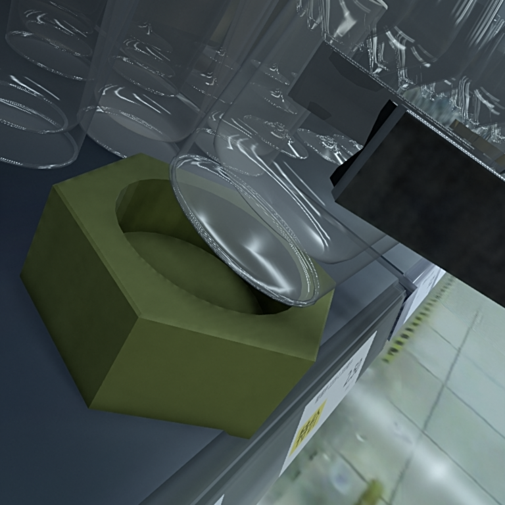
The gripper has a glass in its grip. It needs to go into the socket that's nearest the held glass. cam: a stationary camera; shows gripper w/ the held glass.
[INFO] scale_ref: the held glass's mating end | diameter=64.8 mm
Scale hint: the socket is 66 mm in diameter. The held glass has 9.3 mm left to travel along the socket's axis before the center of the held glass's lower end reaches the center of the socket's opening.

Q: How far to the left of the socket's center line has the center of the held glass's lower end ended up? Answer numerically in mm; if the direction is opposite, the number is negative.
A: -6.7
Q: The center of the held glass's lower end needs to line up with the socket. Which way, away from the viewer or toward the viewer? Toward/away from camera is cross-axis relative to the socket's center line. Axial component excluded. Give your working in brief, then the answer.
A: Leading end at (245, 230), socket at (215, 239)
Gap along the axis ≈ 9.3 mm
Pushed straight in, it lands at (231, 252)
Its miss has a component of 2.3 px toward the viewer
Scale that way ≈ 1.46 px/mm
Offset = 2.3 / 1.46 = 1.6 mm
Answer: Away
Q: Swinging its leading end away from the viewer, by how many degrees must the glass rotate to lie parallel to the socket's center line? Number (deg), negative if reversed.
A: +4
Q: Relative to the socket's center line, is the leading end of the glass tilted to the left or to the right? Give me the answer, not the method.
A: Left
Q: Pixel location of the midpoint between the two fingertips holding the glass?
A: (306, 84)
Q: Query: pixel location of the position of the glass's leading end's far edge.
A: (258, 203)
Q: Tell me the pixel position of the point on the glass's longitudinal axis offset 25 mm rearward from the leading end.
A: (302, 174)
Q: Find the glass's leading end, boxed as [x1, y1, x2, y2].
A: [166, 158, 313, 310]
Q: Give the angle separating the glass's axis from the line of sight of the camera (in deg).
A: 70°
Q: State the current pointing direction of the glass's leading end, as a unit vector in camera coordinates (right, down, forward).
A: [-0.68, 0.64, 0.36]
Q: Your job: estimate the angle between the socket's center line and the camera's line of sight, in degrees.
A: 62°
